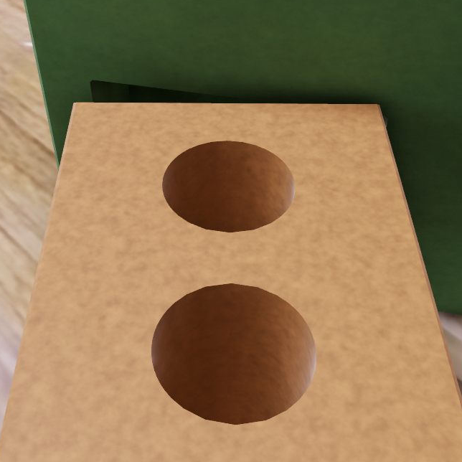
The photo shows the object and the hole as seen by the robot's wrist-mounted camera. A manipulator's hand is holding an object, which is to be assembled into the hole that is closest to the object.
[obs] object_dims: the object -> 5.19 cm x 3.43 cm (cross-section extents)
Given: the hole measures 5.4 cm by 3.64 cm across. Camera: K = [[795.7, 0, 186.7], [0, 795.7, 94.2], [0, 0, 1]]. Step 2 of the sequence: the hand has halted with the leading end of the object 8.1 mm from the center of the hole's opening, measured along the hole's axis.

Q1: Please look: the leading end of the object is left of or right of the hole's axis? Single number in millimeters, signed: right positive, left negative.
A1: -1.2
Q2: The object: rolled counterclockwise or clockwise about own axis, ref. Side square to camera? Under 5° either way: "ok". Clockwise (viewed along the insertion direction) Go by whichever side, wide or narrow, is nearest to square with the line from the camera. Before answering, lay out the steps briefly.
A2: Across its leading end, its midline runs from (82, 174) to (367, 177)
Square to the camera, that would run from (82, 178) to (367, 173)
So it's rolled about 2° clockwise
Answer: ok
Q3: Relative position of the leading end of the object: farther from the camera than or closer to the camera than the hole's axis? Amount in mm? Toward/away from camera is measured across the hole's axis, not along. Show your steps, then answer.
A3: Leading end at (223, 175), hole at (232, 165)
Gap along the axis ≈ 8.1 mm
Pushed straight in, it lands at (231, 143)
Its miss has a component of 20.5 px closer to the camera
Scale that way ≈ 3.46 px/mm
Offset = 20.5 / 3.46 = 5.9 mm
Answer: Closer, 5.9 mm
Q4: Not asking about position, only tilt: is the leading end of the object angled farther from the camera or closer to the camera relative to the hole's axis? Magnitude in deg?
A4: Farther, 8°
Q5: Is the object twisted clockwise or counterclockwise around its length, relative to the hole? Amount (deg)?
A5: 0°
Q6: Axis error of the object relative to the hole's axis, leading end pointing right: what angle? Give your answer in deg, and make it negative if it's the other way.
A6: -10
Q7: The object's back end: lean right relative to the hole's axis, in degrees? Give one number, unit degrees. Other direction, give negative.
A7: 10
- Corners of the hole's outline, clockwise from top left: (89, 79), (388, 116), (361, 242), (107, 204)
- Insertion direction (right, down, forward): [0.20, -0.68, 0.71]
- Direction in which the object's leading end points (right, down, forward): [0.02, -0.60, 0.80]
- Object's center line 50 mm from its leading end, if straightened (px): (162, 448)
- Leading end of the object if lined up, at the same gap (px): (225, 197)
